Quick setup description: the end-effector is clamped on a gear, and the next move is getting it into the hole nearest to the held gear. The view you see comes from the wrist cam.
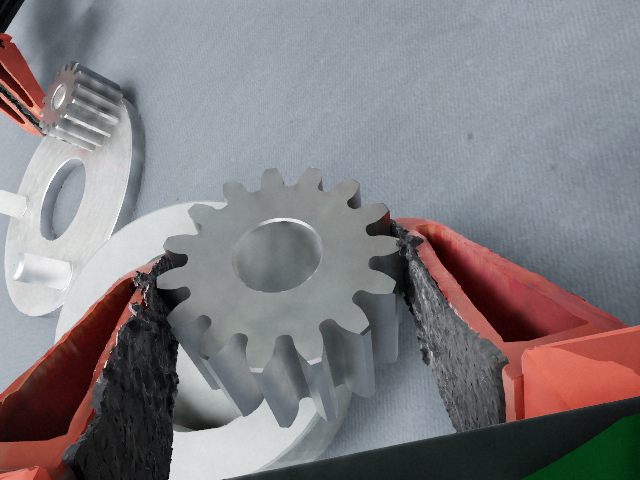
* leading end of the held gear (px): (298, 325)
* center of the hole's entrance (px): (196, 332)
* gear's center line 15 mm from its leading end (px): (287, 286)
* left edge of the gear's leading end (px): (199, 329)
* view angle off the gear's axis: 30°
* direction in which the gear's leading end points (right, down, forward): [0.11, 0.61, 0.78]
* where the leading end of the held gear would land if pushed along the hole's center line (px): (306, 341)
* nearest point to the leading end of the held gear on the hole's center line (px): (165, 315)
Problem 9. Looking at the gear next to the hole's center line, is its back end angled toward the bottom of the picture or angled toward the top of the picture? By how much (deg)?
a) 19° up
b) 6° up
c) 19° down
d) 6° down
a
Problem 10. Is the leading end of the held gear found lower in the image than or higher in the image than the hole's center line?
lower
